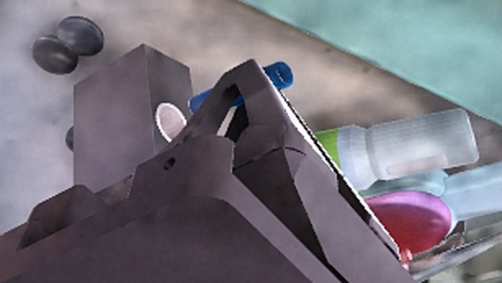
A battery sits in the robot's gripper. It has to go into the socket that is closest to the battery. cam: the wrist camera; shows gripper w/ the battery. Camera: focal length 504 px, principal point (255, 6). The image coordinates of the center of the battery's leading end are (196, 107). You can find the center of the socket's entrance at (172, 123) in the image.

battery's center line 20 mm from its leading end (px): (236, 92)
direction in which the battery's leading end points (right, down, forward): [-0.80, 0.38, 0.46]
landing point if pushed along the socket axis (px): (169, 121)
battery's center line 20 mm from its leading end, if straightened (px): (237, 86)

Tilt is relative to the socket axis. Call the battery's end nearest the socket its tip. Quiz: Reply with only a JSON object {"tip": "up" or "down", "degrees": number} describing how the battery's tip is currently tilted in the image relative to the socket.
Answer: {"tip": "up", "degrees": 5}

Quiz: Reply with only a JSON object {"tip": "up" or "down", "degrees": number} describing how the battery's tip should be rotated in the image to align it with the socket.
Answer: {"tip": "down", "degrees": 5}

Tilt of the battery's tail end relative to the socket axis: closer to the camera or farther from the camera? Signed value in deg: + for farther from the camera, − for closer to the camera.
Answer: -8

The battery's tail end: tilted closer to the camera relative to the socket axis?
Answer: yes
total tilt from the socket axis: 10 degrees
